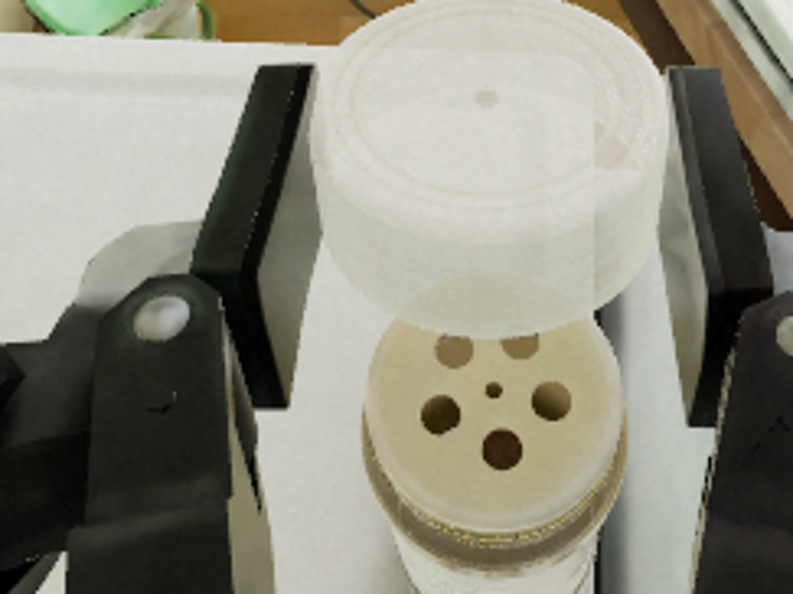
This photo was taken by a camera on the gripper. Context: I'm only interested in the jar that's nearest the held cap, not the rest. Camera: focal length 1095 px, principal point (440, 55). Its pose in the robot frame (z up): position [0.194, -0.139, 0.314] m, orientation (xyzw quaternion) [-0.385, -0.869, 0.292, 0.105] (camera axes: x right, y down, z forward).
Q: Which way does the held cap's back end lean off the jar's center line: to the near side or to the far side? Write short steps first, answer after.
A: If it were straight, the held cap would be seen about 29° from end-on
It's seen about 42° from end-on
Its back end leans 42 - 29 = 13° to the far side, so its lower end points to the near side
So: Far side

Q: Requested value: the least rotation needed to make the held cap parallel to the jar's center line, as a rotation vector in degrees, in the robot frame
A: [-9, 10, 0]

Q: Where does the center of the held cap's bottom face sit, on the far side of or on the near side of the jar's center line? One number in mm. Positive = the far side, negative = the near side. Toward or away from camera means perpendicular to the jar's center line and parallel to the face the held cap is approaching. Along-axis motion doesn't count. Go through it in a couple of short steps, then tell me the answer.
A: Lower end at (488, 198), jar at (493, 389)
Gap along the axis ≈ 38.3 mm
Pushed straight on, it lands at (490, 314)
Its miss has a component of 74.9 px to the far side
Scale that way ≈ 6.22 px/mm
Offset = 74.9 / 6.22 = 12.0 mm
So: +12.0

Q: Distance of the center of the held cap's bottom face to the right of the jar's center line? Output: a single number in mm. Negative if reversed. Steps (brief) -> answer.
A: Lower end at (488, 198), jar at (493, 389)
Gap along the axis ≈ 38.3 mm
Pushed straight on, it lands at (490, 314)
Its miss has a component of 2.6 px left
Scale that way ≈ 6.43 px/mm
Offset = 2.6 / 6.43 = 0.4 mm
So: -0.4

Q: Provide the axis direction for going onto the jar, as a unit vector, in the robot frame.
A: [0.00, 0.00, -1.00]

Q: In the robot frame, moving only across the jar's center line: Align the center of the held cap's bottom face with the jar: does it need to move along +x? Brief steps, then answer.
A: Move right ≈ 0.4 mm, along [-0.67, 0.74, 0.00]
Move to the far side ≈ -12.0 mm, along [-0.74, -0.67, 0.00]
x: 0.4 × -0.67 + -12.0 × -0.74 = 8.6 mm
So: Yes
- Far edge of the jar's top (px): (491, 269)
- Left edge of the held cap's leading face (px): (321, 199)
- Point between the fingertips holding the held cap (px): (488, 110)
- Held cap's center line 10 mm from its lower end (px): (487, 143)
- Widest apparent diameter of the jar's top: 261 px
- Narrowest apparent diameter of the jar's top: 254 px
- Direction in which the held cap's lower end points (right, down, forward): [0.04, 0.76, 0.64]
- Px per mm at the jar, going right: 6.6
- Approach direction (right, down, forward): [0.04, 0.59, 0.81]
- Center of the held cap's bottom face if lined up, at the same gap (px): (492, 283)
